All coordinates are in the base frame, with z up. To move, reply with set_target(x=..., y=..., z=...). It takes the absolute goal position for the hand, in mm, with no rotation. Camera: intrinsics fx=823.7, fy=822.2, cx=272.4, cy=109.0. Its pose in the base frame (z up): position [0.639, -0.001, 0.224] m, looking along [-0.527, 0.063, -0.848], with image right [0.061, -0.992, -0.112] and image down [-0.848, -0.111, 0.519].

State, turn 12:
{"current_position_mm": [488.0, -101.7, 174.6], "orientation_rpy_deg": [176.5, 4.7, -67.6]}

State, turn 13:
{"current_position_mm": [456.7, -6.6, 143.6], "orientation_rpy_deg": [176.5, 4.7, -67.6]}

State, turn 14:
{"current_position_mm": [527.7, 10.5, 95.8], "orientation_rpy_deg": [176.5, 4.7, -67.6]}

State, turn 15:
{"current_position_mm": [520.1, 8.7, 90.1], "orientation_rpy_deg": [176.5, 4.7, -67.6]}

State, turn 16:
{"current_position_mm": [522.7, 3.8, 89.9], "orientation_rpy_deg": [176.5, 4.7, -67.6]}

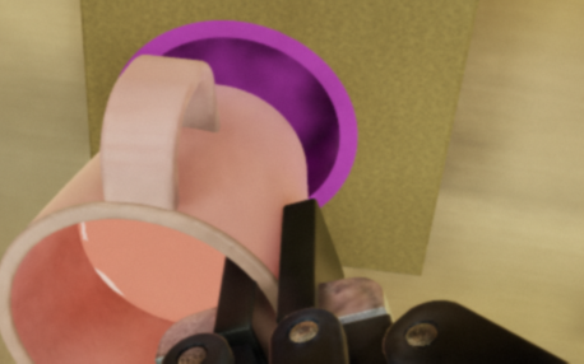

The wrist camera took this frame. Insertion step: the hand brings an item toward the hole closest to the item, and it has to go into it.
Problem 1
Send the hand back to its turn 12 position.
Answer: set_target(x=488.0, y=-101.7, z=174.6)

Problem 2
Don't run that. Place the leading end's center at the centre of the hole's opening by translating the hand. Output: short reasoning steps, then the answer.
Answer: Now at [522.7, 3.8, 89.9]
Move by [5.2, -2.3, -5.6]
x: 522.7 + 5.2 = 527.9
y: 3.8 - 2.3 = 1.5
z: 89.9 - 5.6 = 84.3
So: set_target(x=527.9, y=1.5, z=84.3)

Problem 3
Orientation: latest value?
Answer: [176.5, 4.7, -67.6]
